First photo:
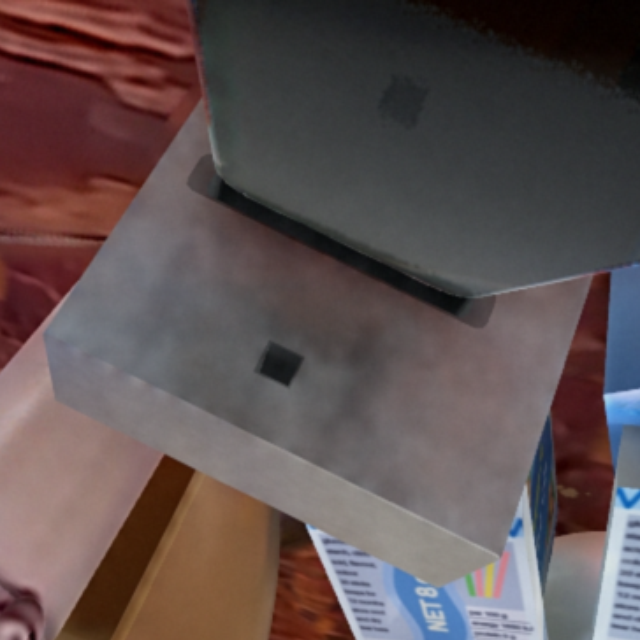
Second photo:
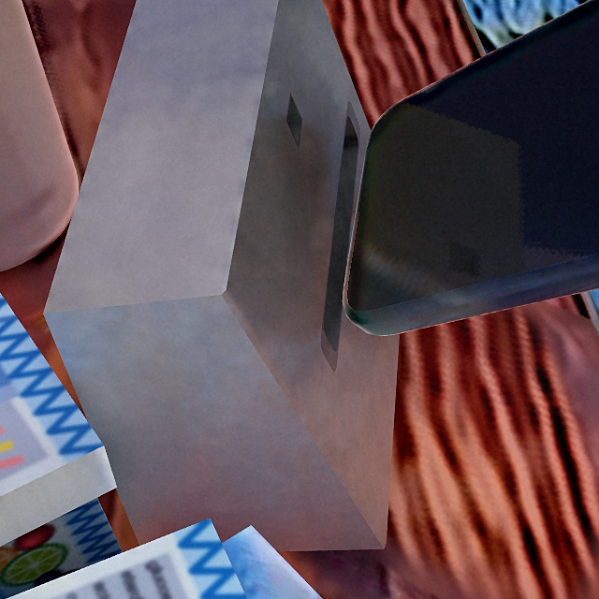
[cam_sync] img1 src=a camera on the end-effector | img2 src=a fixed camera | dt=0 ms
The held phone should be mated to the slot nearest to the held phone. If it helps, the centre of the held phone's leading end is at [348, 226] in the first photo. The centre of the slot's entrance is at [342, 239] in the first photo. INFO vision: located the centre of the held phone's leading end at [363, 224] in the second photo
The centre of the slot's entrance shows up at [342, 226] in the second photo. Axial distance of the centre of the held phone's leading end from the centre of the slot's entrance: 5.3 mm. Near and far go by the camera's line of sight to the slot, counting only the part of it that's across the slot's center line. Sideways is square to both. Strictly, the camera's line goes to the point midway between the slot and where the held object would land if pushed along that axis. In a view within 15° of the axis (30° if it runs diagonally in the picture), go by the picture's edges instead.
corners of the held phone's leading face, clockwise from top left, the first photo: [248, 156], [462, 261], [446, 295], [232, 191]
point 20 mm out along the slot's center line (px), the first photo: [366, 185]
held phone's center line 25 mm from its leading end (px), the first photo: [369, 202]
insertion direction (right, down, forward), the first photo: [-0.17, 0.37, 0.92]
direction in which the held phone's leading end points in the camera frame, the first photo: [-0.06, -0.05, 1.00]
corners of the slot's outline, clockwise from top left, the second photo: [347, 111], [358, 140], [336, 355], [322, 330]
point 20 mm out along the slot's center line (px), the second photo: [423, 216]
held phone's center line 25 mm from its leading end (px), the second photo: [447, 191]
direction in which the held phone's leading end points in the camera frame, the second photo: [-0.72, 0.25, 0.65]
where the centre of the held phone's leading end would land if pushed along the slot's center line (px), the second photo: [342, 226]
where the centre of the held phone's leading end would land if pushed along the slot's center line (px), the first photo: [342, 240]

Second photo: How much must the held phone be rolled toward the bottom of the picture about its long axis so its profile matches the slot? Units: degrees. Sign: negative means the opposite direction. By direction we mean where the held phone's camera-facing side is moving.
-2

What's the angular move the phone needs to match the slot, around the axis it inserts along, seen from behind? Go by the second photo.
2 degrees clockwise

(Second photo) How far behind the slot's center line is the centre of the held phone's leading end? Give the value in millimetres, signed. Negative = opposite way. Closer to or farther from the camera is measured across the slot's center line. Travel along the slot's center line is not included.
-0.1

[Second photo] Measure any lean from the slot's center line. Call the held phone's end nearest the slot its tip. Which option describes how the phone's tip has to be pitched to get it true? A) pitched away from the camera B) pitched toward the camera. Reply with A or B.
B

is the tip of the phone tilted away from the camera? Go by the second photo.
yes

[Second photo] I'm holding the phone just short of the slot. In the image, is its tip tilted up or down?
Down

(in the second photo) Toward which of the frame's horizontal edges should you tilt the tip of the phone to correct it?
Toward the top edge
